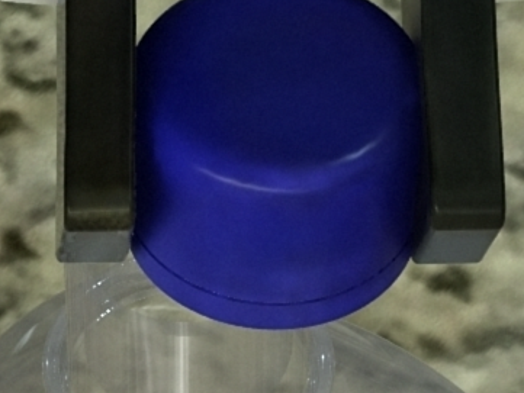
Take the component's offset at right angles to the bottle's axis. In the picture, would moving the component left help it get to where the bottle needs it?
Yes
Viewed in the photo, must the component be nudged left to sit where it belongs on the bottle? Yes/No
Yes
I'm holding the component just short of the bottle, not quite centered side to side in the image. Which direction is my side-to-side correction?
Leftward.
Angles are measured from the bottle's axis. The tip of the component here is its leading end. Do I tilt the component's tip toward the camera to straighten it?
No.
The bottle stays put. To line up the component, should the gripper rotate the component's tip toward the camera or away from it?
Rotate the tip 2° away from the camera.
